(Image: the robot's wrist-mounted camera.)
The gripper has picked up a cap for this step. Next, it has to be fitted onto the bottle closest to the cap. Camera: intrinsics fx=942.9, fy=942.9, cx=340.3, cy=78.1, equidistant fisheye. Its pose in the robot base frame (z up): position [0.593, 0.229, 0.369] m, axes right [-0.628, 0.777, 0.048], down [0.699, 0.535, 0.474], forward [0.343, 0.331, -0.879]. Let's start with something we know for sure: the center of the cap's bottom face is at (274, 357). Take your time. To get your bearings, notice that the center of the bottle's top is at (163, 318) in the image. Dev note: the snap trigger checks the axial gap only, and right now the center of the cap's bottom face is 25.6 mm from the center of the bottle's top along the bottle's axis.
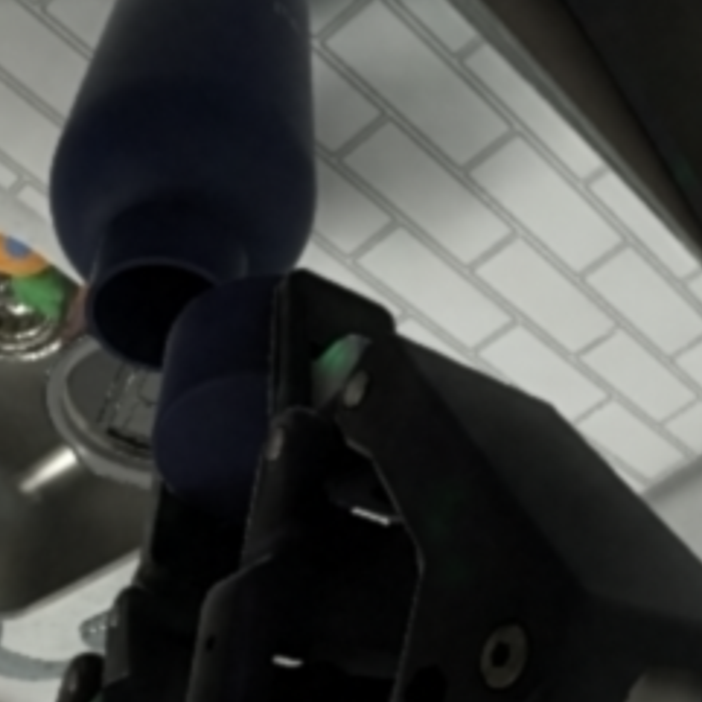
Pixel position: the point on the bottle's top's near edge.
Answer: (165, 256)

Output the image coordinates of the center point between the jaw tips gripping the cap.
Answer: (267, 370)

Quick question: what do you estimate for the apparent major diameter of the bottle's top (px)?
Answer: 160 px

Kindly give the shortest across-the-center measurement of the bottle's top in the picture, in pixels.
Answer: 115 px

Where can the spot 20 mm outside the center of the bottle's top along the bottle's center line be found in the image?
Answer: (154, 382)

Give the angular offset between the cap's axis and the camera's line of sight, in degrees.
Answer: 42°

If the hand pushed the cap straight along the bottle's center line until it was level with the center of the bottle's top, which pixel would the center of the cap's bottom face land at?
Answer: (275, 274)

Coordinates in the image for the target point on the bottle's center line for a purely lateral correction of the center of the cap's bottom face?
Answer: (151, 401)

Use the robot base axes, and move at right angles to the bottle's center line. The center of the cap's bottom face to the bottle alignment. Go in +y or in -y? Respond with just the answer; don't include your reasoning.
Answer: -y

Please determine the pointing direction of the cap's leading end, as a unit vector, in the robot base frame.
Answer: [0.04, 0.05, -1.00]

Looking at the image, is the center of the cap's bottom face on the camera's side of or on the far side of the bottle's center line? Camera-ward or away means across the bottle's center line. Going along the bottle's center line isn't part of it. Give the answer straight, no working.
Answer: Camera's side

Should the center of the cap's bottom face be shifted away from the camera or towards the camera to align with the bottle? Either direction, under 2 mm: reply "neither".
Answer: Away

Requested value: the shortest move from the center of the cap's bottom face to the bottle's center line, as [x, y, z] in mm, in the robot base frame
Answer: [26.5, -12.2, 0.0]

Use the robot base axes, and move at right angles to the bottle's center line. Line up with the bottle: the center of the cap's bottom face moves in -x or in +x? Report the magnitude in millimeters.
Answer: +x, 26.5 mm

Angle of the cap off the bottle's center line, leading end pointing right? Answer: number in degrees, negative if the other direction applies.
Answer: 1
